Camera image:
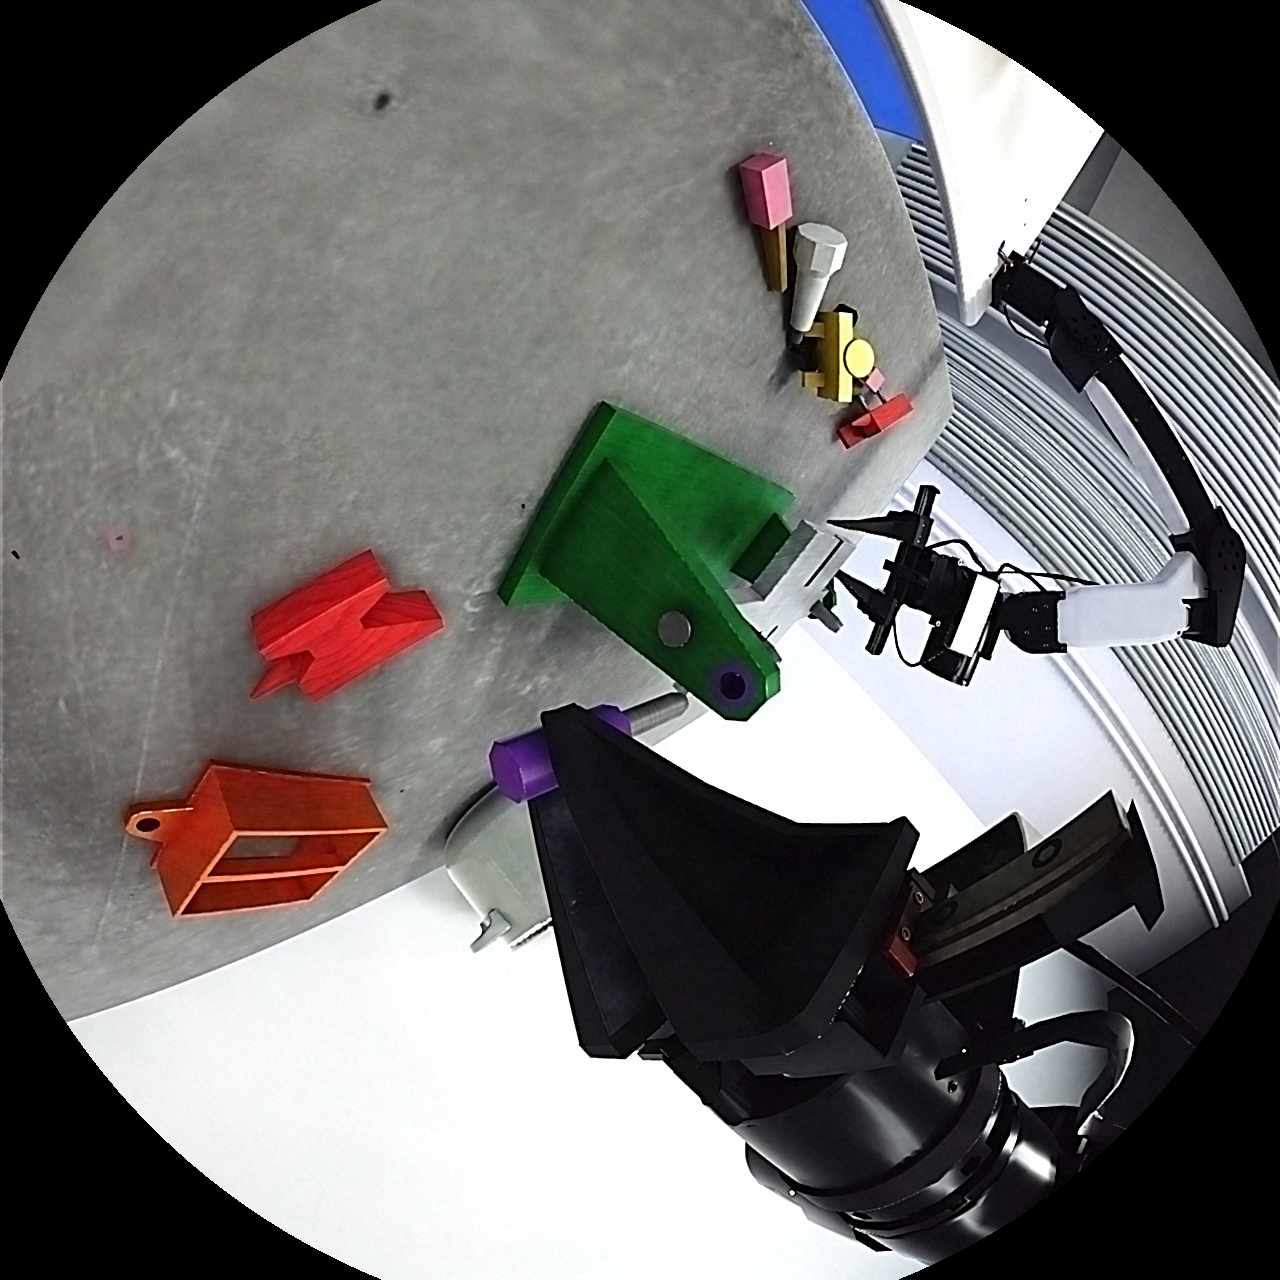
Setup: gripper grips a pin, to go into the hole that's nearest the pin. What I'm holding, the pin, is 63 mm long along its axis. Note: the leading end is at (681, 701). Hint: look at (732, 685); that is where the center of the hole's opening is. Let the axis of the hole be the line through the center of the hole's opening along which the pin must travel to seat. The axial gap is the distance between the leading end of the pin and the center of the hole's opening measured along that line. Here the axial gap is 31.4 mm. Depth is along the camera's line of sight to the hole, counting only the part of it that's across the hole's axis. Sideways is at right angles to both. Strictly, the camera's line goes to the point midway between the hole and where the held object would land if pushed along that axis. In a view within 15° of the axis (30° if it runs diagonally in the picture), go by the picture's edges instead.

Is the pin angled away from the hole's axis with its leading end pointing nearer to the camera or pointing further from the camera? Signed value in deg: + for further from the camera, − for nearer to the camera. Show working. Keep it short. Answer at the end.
If it were straight, the pin would be seen about 34° from end-on
It's seen about 42° from end-on
Its tail end leans 42 - 34 = 8° further from the camera, so its leading end points nearer to the camera
Answer: -8

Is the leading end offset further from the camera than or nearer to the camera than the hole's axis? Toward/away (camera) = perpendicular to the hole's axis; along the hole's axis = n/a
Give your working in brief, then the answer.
Leading end at (681, 701), hole at (732, 685)
Gap along the axis ≈ 31.4 mm
Pushed straight in, it lands at (725, 681)
Its miss has a component of 4.0 px further from the camera
Scale that way ≈ 2.43 px/mm
Offset = 4.0 / 2.43 = 1.6 mm
Answer: Further

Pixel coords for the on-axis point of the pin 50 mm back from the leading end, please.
(550, 755)

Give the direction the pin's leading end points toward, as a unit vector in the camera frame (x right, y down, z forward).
[0.68, -0.17, 0.71]

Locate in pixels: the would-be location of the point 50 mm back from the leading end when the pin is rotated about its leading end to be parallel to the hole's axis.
(568, 752)

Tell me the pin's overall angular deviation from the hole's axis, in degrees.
8 degrees
